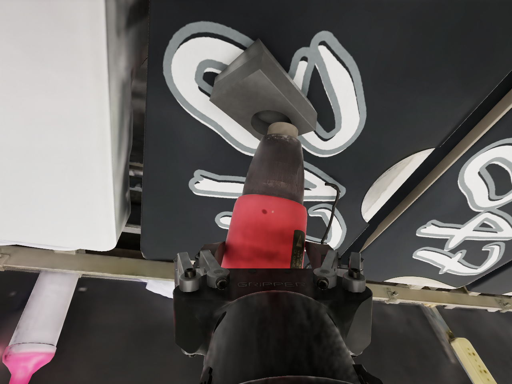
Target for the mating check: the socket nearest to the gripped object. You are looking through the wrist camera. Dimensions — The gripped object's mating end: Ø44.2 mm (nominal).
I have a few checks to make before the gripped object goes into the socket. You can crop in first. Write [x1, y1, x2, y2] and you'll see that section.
[130, 60, 380, 310]
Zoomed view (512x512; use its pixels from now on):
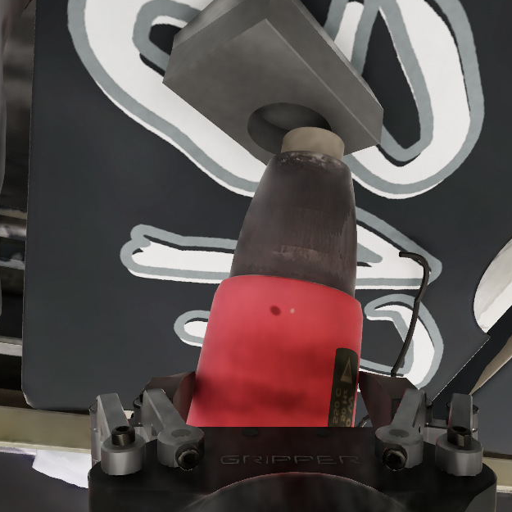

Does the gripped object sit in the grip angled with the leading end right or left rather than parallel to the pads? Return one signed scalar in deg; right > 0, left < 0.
10

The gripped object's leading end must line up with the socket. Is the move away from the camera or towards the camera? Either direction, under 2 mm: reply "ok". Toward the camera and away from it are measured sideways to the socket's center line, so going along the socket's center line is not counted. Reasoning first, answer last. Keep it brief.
Leading end at (313, 142), socket at (289, 132)
Gap along the axis ≈ 10.1 mm
Pushed straight in, it lands at (316, 126)
Its miss has a component of 9.4 px towards the camera
Scale that way ≈ 1.19 px/mm
Offset = 9.4 / 1.19 = 7.9 mm
So: away

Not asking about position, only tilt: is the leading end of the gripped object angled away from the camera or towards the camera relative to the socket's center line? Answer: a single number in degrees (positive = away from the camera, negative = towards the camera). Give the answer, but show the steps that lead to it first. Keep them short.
If it were straight, the gripped object would be seen about 54° from end-on
It's seen about 61° from end-on
Its tail end leans 61 - 54 = 7° away from the camera, so its leading end points towards the camera
So: -7
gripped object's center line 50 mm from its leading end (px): (299, 232)
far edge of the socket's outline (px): (286, 156)
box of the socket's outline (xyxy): [246, 102, 331, 157]
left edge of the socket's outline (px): (246, 125)
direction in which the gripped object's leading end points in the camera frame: [0.17, -0.96, 0.24]
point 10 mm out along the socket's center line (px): (286, 147)
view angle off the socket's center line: 53°
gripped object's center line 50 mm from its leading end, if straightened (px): (300, 227)
